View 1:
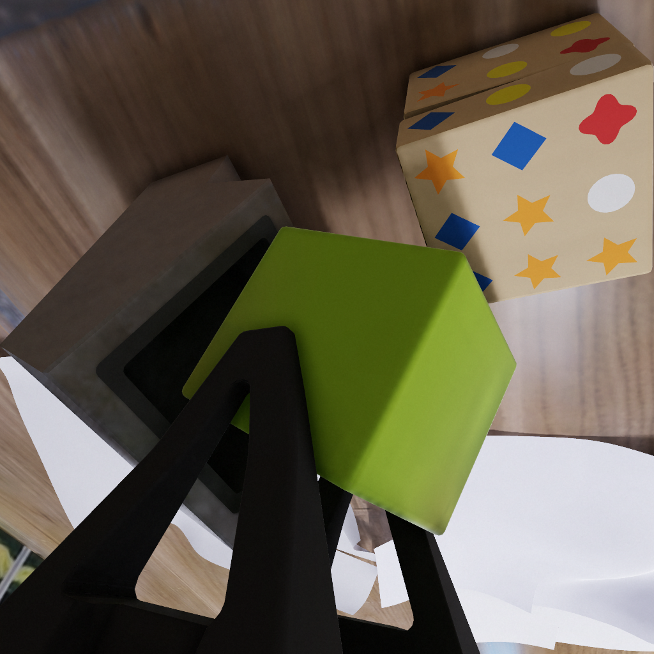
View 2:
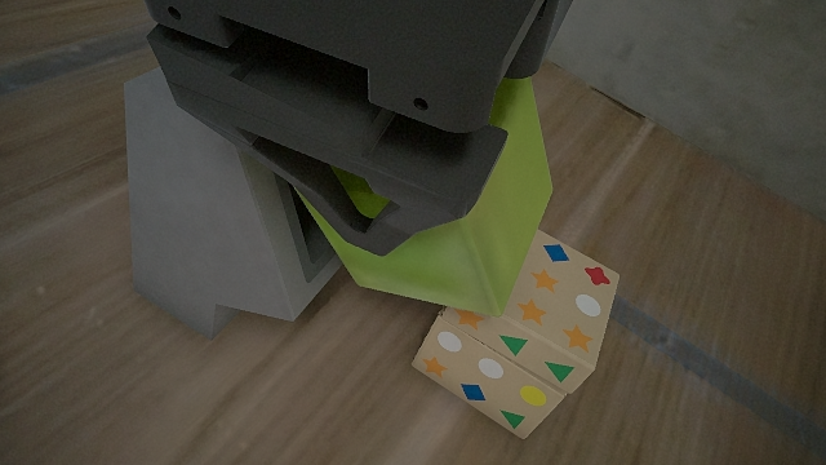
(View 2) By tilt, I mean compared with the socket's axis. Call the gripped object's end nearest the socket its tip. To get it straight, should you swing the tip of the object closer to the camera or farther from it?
closer
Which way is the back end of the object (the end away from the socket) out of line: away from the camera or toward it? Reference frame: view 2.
Toward it
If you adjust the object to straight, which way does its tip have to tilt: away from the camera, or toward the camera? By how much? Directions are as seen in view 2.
Toward the camera, 5 degrees
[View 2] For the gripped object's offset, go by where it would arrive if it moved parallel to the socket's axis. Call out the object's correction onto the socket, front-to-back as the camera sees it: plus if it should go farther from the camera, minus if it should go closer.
-5.3 mm
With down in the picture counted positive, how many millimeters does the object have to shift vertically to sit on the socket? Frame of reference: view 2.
-9.1 mm
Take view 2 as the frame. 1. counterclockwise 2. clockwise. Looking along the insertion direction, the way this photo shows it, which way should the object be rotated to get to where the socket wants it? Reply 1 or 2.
2
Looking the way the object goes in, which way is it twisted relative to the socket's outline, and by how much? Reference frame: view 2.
Counterclockwise, 18°
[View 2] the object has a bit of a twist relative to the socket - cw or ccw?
ccw
